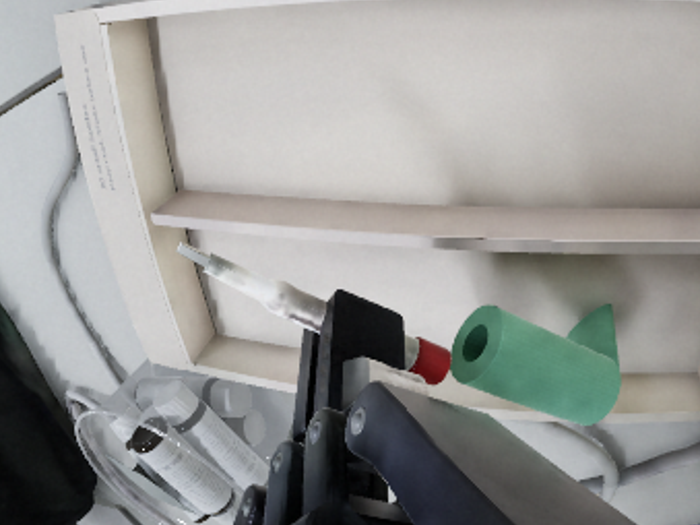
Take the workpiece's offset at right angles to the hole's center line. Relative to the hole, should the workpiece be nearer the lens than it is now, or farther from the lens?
Farther
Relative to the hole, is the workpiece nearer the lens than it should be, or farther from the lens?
Nearer
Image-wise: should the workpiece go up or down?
Up
